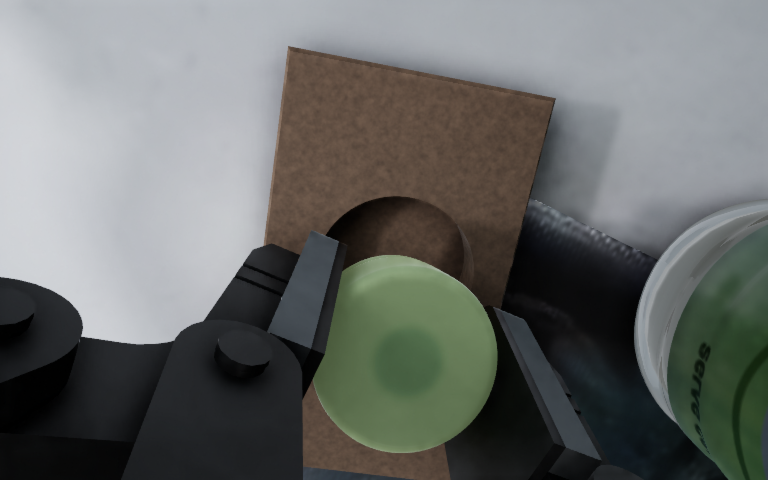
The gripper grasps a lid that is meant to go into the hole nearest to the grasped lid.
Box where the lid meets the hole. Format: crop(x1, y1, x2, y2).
crop(230, 120, 580, 470)
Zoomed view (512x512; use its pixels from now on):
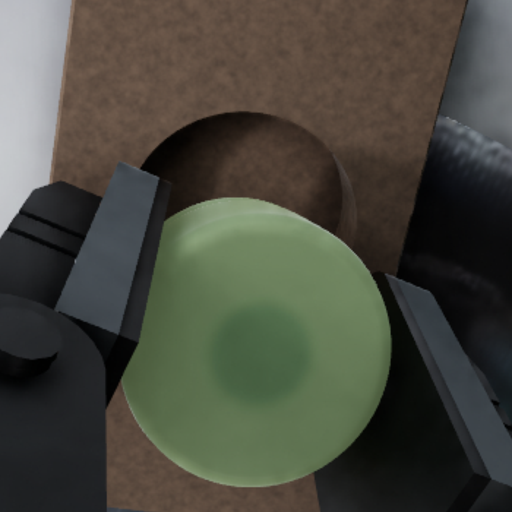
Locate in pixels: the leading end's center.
[234, 313]
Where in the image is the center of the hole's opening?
[241, 226]
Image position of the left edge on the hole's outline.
[126, 245]
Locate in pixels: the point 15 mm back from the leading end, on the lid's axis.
[255, 346]
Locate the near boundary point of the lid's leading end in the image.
[212, 199]
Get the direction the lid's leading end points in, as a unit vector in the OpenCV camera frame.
[-0.14, -0.05, 0.99]
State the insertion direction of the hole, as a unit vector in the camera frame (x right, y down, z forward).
[-0.05, -0.28, 0.96]
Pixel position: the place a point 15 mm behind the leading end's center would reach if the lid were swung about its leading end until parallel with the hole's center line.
[242, 378]
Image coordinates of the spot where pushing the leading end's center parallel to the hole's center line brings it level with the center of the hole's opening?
[226, 255]
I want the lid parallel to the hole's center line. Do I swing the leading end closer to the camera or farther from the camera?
Closer
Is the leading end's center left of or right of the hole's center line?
Left
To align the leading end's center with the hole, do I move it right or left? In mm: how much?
Right, 2.8 mm
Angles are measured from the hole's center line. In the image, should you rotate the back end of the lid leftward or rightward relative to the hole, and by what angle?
Leftward, 7°
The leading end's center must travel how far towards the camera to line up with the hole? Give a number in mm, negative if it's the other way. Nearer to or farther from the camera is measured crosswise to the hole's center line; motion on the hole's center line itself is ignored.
4.3
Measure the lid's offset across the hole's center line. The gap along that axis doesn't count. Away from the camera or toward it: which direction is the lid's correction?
Toward the camera.
